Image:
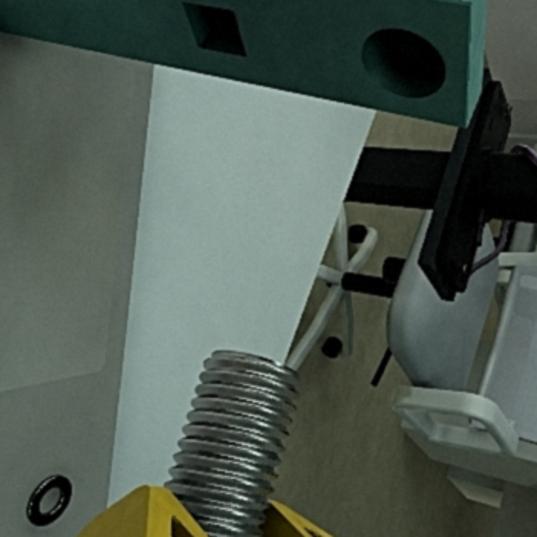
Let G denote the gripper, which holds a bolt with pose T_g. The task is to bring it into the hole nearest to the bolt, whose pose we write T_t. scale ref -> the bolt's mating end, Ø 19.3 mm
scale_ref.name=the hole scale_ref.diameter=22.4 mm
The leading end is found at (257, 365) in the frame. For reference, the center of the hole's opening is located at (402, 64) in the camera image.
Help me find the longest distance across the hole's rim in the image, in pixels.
89

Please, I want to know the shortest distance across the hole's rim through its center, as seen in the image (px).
63

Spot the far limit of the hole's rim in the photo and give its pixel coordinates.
(389, 91)

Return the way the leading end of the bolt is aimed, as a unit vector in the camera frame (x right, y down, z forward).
[0.23, -0.88, 0.41]

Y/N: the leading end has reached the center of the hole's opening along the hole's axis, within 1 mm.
No

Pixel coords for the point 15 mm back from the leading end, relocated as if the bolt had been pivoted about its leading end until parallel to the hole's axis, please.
(222, 437)

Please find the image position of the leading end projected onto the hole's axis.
(256, 363)

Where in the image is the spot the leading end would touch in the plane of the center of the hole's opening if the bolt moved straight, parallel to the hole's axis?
(403, 66)

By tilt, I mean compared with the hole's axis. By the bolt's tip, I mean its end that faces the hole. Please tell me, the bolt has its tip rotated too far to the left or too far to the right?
Too far to the left.

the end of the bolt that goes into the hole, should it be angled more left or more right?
right

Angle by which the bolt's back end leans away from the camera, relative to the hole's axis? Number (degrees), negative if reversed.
5

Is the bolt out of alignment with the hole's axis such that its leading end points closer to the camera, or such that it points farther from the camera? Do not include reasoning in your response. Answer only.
Closer
